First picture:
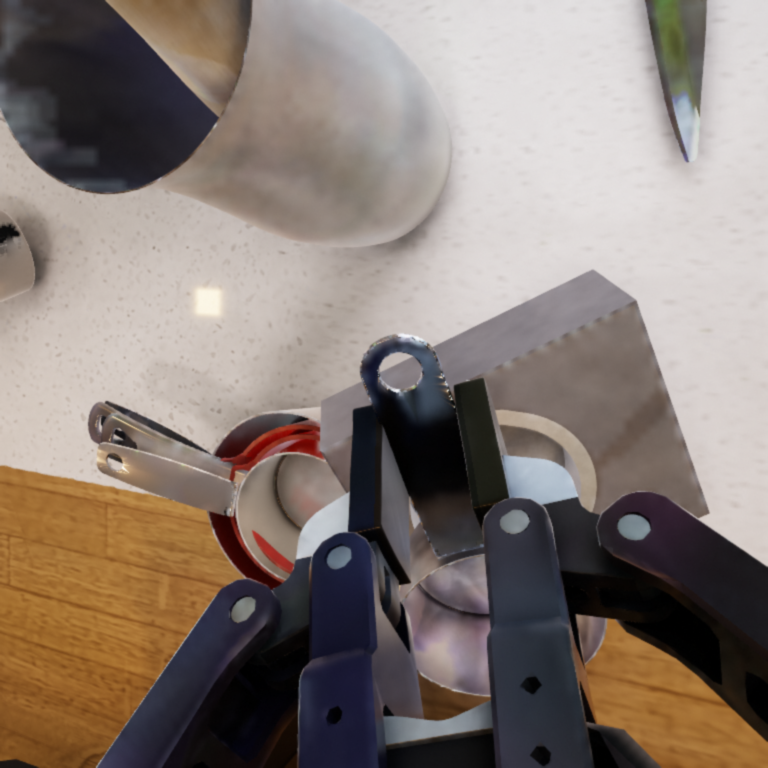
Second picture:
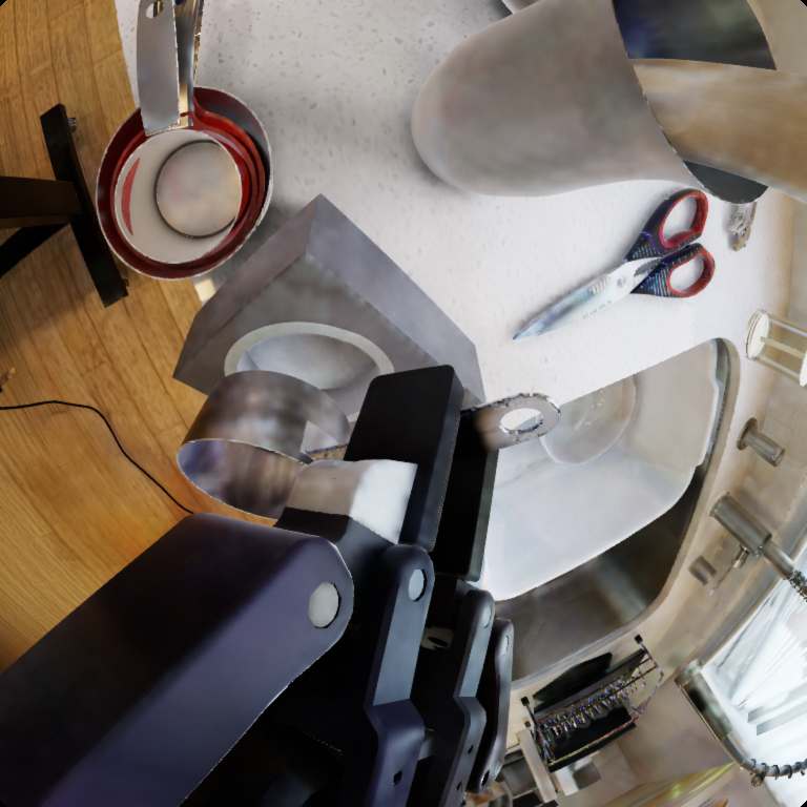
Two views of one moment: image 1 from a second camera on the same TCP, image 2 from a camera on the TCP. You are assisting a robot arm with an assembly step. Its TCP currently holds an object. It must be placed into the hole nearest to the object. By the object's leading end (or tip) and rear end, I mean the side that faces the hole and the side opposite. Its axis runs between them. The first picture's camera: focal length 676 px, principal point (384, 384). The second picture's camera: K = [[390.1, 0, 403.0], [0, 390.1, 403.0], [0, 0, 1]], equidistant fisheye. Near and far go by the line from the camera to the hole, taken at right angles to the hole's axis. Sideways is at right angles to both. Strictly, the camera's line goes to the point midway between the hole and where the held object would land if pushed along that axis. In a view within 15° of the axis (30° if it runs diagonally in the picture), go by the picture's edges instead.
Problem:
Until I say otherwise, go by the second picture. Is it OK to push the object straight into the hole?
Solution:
No. Swing the object's rear end 8.1° right and 3.3° farther from the camera, pivoting on its leading end. Move the object 9.3 mm right and 0.8 mm farther from the camera. Then push it straight in.

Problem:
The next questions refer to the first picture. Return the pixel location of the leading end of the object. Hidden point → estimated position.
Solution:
(490, 556)

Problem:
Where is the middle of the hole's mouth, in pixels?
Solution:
(495, 501)

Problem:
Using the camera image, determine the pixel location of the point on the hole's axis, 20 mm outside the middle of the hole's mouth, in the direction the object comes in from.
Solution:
(510, 540)

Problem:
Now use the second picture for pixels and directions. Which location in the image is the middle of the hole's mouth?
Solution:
(309, 382)

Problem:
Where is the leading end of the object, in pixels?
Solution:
(279, 418)

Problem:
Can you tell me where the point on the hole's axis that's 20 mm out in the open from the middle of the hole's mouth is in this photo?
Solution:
(304, 428)

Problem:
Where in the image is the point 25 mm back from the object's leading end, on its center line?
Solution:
(260, 481)

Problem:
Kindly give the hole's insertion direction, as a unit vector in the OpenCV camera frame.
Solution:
[-0.05, -0.84, 0.54]

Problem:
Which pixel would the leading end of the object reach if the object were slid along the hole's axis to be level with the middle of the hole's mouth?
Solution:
(285, 378)

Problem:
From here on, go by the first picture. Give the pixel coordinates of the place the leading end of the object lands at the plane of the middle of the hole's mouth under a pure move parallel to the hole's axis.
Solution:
(478, 522)
